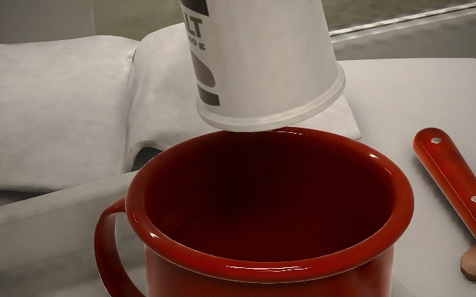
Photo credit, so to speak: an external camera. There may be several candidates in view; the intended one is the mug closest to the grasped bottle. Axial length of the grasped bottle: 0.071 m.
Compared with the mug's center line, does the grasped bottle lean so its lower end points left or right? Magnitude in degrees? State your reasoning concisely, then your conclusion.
Lower end at (271, 94)
20 mm back along its center line: (257, 35)
If it were straight, that would be at (269, 33)
The difference has a component of 12.1 px left
At about 3.4 px/mm, that's 12.1 / 3.4 = 3.6 mm
Its top leans asin(3.6 / 20) = 10° that way, so its lower end points right
Final answer: Right, 10°
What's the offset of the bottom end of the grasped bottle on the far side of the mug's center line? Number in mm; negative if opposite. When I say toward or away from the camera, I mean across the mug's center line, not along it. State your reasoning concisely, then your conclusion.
Lower end at (271, 94), mug at (270, 191)
Gap along the axis ≈ 36.8 mm
Pushed straight in, it lands at (274, 199)
Its miss has a component of 8.6 px toward the camera
Scale that way ≈ 1.61 px/mm
Offset = 8.6 / 1.61 = 5.3 mm
Final answer: -5.3
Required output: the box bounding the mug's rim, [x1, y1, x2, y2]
[143, 131, 398, 261]
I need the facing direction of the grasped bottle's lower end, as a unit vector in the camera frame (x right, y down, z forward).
[0.21, 0.86, 0.47]
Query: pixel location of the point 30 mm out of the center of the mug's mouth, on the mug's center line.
(268, 106)
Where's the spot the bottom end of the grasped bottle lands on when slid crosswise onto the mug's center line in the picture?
(267, 87)
